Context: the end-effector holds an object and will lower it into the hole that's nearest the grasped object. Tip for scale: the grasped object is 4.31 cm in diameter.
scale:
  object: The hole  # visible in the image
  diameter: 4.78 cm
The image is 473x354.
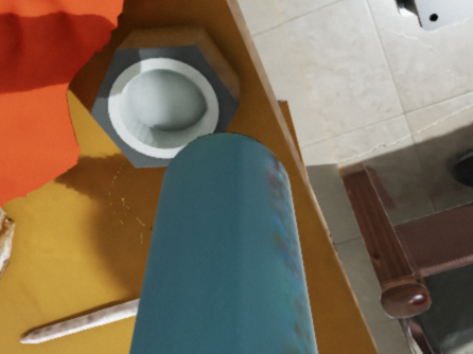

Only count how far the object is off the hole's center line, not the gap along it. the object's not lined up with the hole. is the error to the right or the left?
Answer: to the right

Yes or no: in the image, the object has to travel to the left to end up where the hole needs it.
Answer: Yes

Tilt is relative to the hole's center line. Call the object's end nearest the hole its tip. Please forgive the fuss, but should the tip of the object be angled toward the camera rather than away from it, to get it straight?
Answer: No

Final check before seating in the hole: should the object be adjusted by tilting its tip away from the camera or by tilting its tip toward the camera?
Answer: It should be adjusted by tilting its tip 6° away from the camera.

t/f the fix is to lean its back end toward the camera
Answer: true

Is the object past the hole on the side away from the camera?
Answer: No

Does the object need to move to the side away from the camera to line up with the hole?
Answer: Yes

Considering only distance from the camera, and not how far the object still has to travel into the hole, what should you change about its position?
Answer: Move it farther from the camera

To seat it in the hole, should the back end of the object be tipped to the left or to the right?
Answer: left

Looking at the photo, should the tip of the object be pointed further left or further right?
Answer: It should be pointed further right.

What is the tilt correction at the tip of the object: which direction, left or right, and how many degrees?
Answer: Right, 2°
